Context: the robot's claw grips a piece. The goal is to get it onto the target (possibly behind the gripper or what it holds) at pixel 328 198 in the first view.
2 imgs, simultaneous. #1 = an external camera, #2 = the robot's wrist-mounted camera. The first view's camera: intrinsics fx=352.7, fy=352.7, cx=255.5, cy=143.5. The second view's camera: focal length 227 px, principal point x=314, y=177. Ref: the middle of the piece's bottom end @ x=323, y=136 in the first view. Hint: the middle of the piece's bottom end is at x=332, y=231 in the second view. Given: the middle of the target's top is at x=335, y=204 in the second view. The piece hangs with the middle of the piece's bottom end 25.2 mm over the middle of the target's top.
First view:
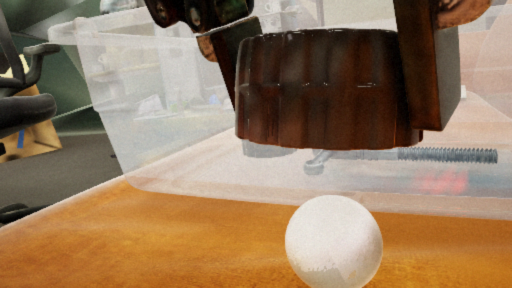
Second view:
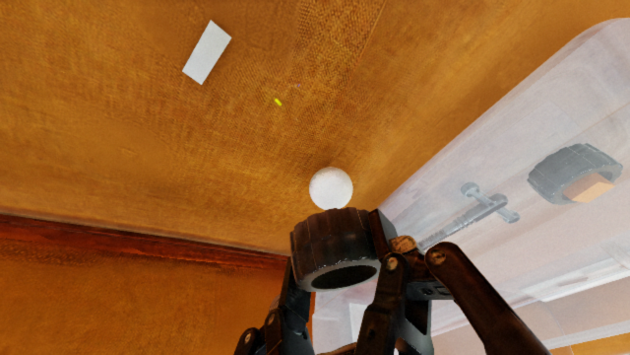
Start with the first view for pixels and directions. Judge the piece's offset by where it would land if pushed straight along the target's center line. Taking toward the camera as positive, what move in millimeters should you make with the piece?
-7 mm

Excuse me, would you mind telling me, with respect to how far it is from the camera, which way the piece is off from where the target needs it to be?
Too near the camera

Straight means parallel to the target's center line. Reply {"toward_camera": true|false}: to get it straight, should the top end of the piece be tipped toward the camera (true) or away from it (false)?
{"toward_camera": true}

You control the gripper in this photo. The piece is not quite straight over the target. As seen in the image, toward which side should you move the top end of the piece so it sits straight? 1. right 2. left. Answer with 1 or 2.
2
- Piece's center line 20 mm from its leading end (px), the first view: x=326, y=77
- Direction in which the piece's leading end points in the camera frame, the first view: [-0.01, 0.99, 0.15]
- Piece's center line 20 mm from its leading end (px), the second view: x=339, y=259
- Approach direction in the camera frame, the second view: [-0.14, -0.65, 0.74]
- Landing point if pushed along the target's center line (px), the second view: x=326, y=204
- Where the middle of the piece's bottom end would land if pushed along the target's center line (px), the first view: x=330, y=206

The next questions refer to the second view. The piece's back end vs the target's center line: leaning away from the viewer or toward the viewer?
Away

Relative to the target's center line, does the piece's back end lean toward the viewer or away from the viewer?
Away
